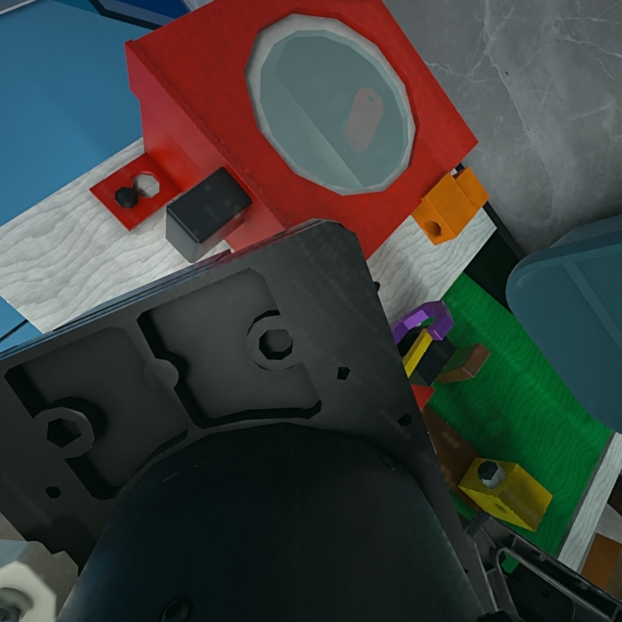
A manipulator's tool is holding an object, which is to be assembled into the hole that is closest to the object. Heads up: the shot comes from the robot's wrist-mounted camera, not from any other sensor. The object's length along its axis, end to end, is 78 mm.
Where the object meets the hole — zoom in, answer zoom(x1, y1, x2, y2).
zoom(360, 190, 460, 290)
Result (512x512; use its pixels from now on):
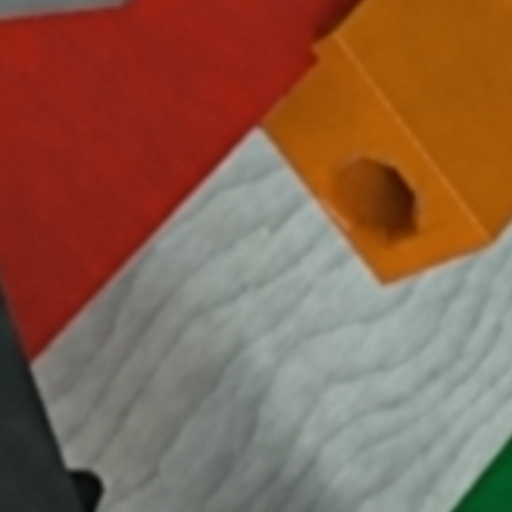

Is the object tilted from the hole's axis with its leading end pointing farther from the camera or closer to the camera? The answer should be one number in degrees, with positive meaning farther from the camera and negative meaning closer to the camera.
7

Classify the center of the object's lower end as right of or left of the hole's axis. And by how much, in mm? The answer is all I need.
left, 1.7 mm

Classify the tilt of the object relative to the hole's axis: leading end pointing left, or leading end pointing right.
right

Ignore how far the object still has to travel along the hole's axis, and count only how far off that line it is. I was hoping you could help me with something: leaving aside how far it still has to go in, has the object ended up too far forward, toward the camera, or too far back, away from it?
back

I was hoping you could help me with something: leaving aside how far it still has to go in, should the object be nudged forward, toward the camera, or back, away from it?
forward

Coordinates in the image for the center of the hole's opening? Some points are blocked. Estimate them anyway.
(369, 200)

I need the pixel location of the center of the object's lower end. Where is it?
(94, 482)

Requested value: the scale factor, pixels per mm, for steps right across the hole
9.4

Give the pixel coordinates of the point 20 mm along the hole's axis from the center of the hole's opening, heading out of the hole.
(265, 317)

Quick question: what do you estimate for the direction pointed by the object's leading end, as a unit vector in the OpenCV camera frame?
[0.77, -0.48, 0.42]

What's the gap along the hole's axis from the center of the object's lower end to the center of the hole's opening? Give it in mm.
46.9 mm

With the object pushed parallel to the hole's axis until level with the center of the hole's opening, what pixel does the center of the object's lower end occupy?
(350, 199)
